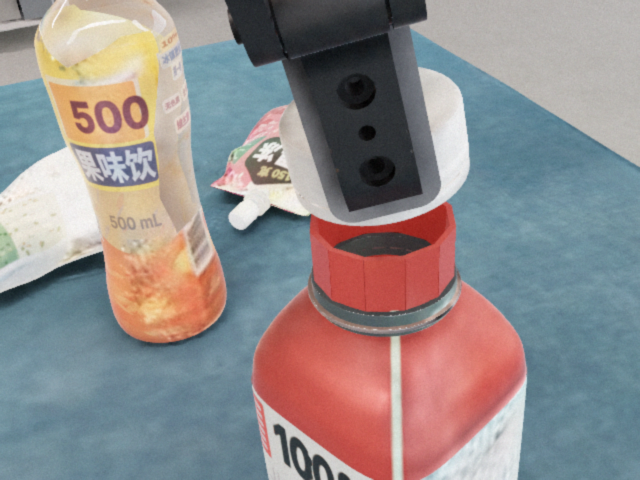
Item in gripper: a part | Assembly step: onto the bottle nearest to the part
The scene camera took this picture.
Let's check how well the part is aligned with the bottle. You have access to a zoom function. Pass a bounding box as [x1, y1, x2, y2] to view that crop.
[280, 100, 530, 350]
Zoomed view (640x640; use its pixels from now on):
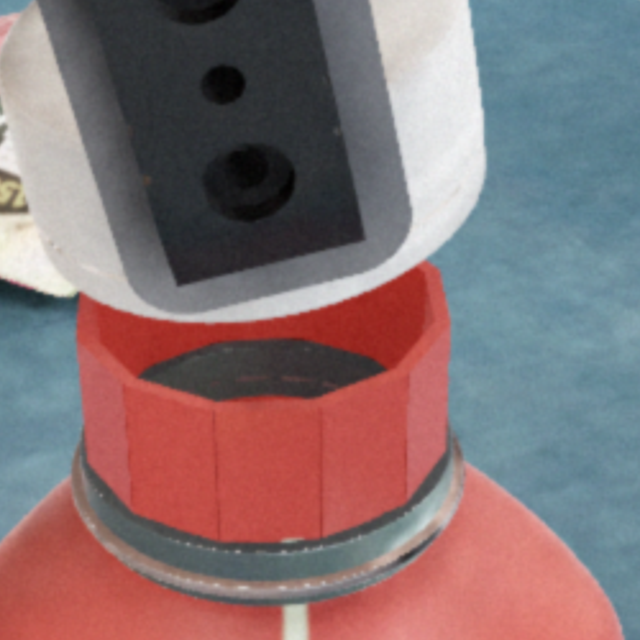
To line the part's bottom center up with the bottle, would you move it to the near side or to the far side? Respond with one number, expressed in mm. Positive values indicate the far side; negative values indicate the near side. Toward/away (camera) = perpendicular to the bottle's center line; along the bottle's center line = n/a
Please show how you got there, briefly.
Bottom at [257, 187], bottle at [259, 303]
Gap along the axis ≈ 11.3 mm
Pushed straight on, it lands at [260, 294]
Its miss has a component of 9.5 px to the far side
Scale that way ≈ 5.77 px/mm
Offset = 9.5 / 5.77 = 1.6 mm
Final answer: -1.6
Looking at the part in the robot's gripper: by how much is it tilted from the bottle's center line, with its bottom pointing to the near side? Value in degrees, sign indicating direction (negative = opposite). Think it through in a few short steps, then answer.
If it were straight, the part would be seen about 61° from end-on
It's seen about 57° from end-on
Its top leans 61 - 57 = 4° to the near side, so its bottom points to the far side
Final answer: -4
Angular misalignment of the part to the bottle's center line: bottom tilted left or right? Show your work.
Bottom at [257, 187]
10 mm back along its center line: [240, 91]
If it were straight, that would be at [255, 86]
The difference has a component of 14.4 px left
At about 11.54 px/mm, that's 14.4 / 11.54 = 1.2 mm
Its top leans asin(1.2 / 10) = 7° that way, so its bottom points right
Final answer: right
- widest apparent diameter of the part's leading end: 451 px
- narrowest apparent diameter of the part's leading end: 243 px
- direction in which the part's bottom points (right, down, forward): [0.20, 0.78, 0.60]
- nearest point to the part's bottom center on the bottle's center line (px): [256, 196]
